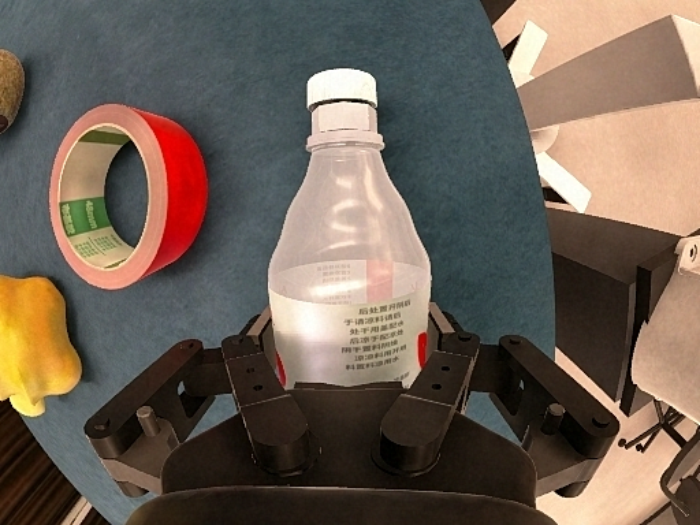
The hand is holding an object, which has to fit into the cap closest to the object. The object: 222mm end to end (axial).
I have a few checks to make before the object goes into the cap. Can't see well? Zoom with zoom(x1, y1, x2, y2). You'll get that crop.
zoom(160, 0, 500, 340)
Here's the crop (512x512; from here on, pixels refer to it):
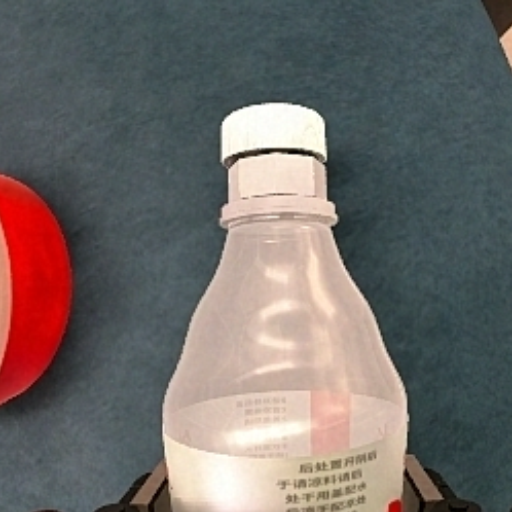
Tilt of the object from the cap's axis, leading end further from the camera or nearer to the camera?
Further
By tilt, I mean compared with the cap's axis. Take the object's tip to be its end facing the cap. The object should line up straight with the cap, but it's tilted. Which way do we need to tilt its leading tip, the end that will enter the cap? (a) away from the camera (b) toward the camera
b
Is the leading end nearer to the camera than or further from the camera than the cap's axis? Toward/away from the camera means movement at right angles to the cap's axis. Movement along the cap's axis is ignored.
Nearer
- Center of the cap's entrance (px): x=274, y=161
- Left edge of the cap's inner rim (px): x=228, y=163
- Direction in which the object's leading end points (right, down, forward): [-0.03, -0.98, -0.21]
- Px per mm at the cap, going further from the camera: 0.8
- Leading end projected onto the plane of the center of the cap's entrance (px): x=276, y=148
